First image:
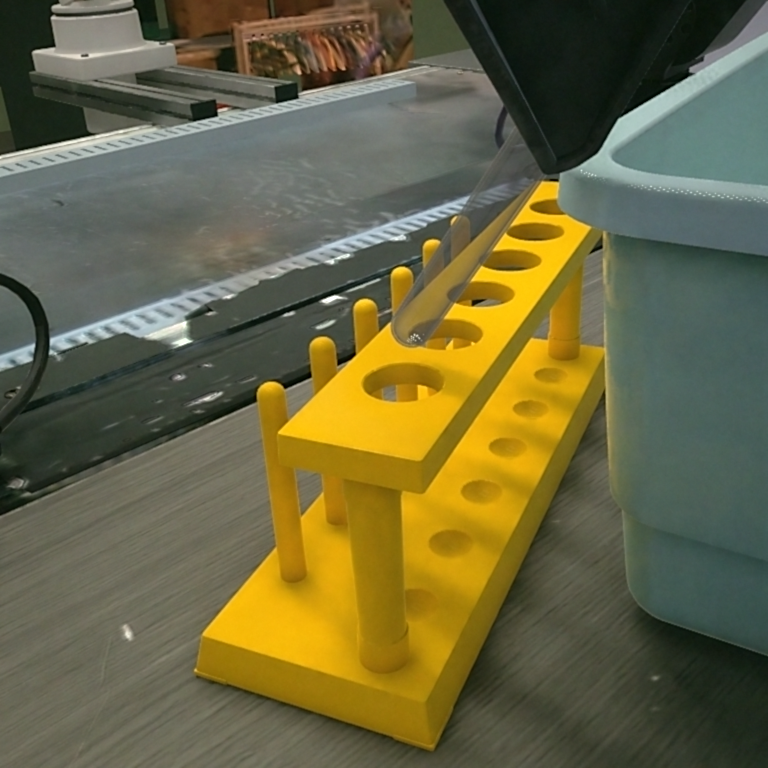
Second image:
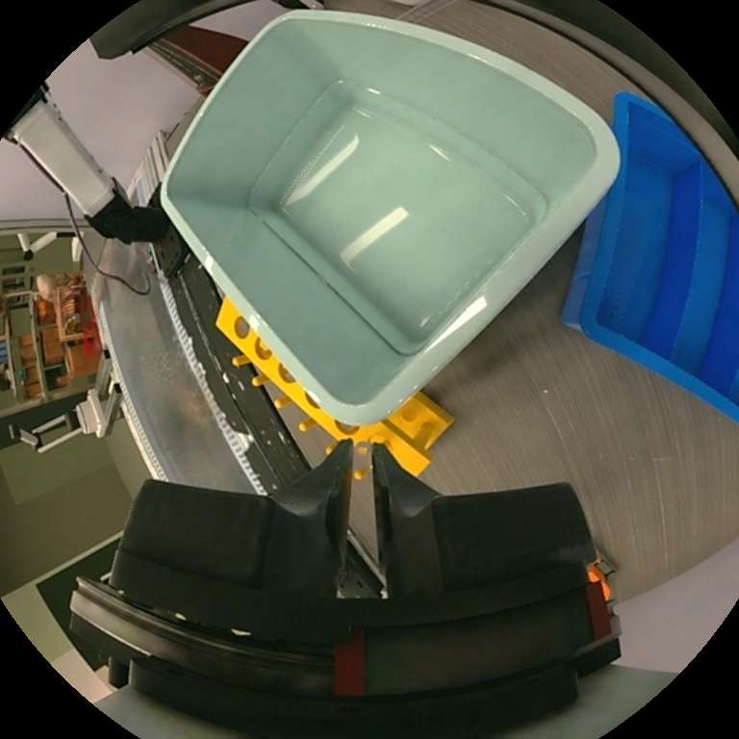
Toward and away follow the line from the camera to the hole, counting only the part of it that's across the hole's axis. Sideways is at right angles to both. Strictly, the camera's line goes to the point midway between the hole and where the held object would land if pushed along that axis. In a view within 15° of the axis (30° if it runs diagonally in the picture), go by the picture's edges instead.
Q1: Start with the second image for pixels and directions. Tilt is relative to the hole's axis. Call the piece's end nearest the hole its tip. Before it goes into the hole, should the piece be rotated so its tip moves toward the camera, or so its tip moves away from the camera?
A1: It should be rotated so its tip moves toward the camera.
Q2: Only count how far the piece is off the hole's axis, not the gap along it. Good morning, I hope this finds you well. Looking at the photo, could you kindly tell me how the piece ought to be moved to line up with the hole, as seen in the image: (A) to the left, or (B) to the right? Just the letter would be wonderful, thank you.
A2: B
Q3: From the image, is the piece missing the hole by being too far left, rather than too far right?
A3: Yes
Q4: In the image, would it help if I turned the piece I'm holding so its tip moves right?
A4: Yes
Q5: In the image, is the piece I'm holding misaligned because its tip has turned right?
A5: No
